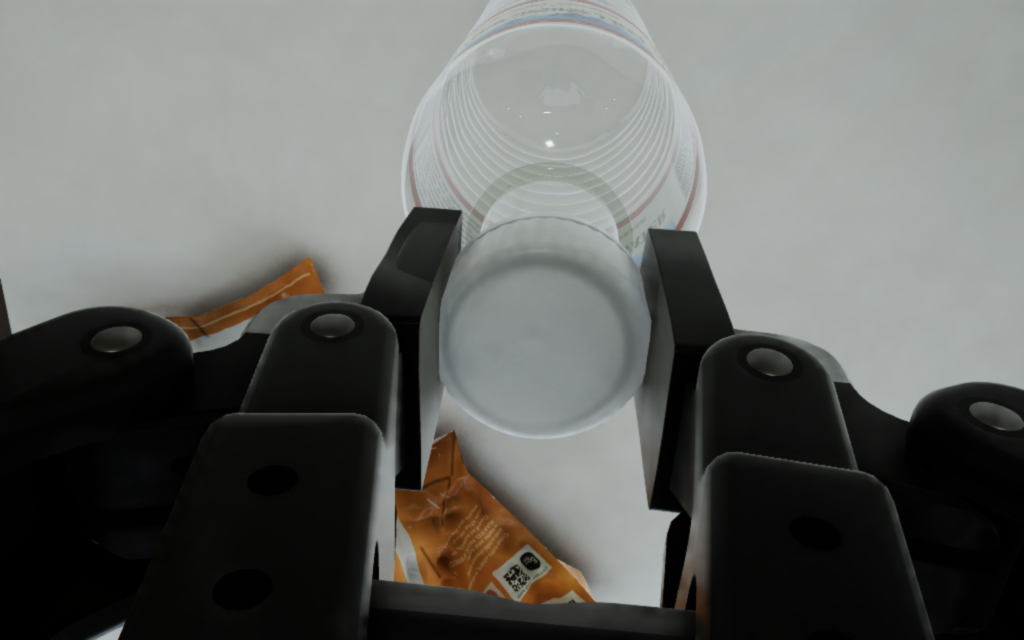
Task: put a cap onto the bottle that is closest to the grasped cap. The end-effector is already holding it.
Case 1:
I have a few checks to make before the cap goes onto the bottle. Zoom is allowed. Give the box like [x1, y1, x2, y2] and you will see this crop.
[240, 0, 730, 490]
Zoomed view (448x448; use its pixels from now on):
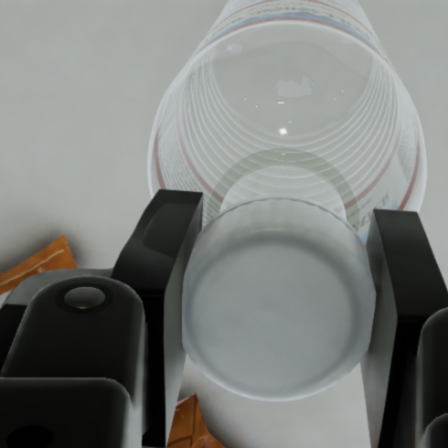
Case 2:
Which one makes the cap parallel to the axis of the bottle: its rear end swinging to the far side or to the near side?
Far side
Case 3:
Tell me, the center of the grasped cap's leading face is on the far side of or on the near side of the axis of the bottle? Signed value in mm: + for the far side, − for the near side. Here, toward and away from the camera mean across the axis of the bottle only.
-3
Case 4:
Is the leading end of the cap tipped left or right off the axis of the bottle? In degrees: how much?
0°
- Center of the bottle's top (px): (282, 226)
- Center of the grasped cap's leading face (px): (277, 281)
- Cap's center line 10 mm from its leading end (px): (276, 305)
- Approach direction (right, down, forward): [0.06, -0.46, 0.89]
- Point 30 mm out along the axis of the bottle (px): (277, 298)
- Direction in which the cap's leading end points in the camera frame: [0.05, -0.36, 0.93]
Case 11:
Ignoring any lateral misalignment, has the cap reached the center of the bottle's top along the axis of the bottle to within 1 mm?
No
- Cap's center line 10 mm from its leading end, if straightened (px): (275, 312)
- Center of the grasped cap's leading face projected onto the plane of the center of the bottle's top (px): (281, 210)
